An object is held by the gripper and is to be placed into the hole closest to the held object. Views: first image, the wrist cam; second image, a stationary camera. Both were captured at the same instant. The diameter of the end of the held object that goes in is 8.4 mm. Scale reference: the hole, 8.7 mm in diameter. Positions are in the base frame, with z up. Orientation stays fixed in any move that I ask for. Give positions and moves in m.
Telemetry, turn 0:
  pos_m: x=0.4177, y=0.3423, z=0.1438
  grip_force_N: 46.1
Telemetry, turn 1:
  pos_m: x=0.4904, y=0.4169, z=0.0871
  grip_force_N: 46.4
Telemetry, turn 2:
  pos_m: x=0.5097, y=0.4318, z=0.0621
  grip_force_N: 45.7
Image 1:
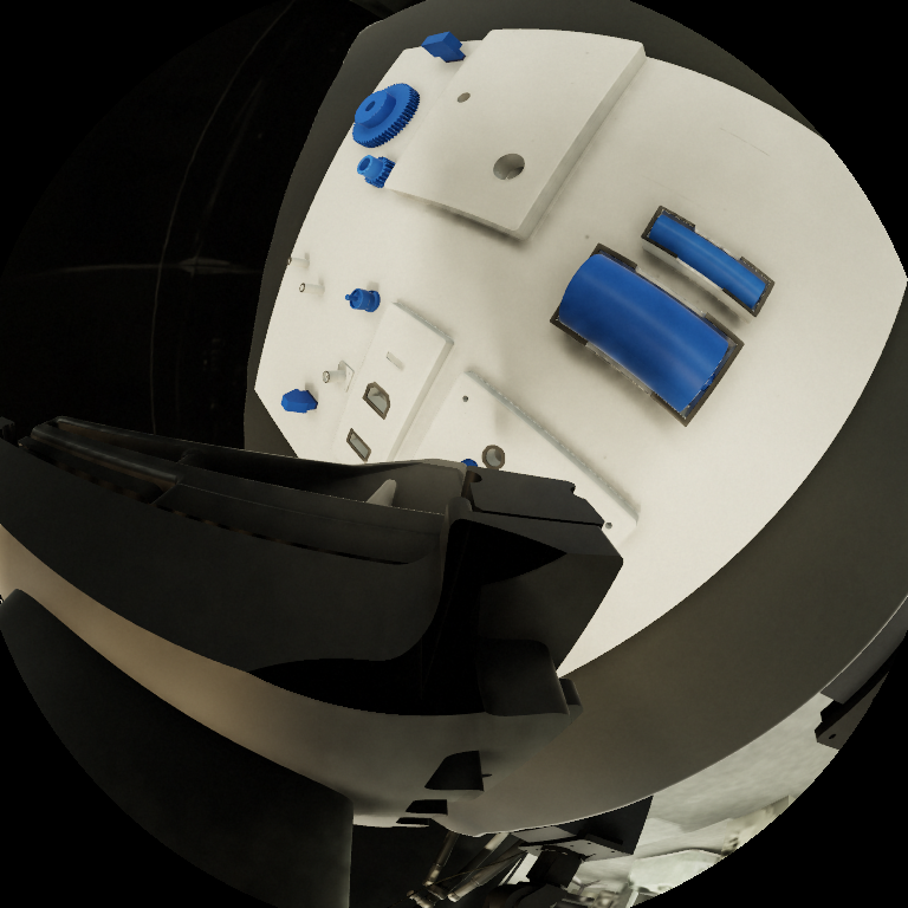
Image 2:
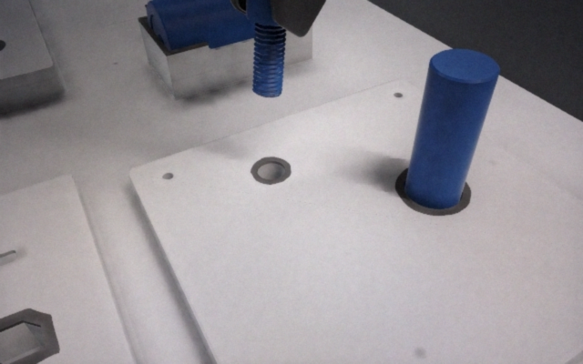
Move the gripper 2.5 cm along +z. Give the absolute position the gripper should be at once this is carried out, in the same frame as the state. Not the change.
x=0.5097, y=0.4318, z=0.0871

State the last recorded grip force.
45.7 N

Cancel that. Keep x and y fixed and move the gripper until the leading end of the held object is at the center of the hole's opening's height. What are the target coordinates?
x=0.5097, y=0.4318, z=0.0357
